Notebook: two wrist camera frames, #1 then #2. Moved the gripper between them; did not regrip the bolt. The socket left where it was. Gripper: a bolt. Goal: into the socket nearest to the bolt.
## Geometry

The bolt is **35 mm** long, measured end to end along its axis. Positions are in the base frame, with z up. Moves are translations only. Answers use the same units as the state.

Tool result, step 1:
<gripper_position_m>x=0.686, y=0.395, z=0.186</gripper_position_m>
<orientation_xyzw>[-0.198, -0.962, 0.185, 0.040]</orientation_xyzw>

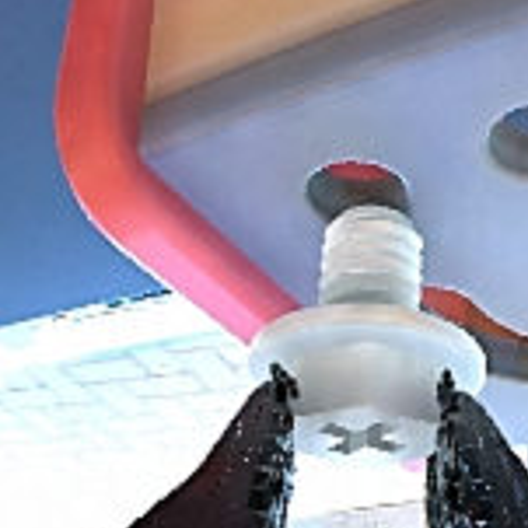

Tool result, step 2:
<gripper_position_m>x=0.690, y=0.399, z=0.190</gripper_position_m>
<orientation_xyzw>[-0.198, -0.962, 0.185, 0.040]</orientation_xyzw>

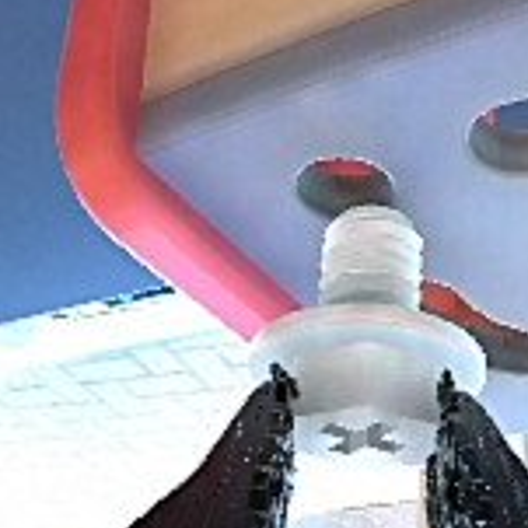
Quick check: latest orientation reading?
[-0.198, -0.962, 0.185, 0.040]
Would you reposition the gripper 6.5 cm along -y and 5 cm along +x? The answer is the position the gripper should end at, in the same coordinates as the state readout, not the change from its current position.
x=0.740, y=0.334, z=0.190
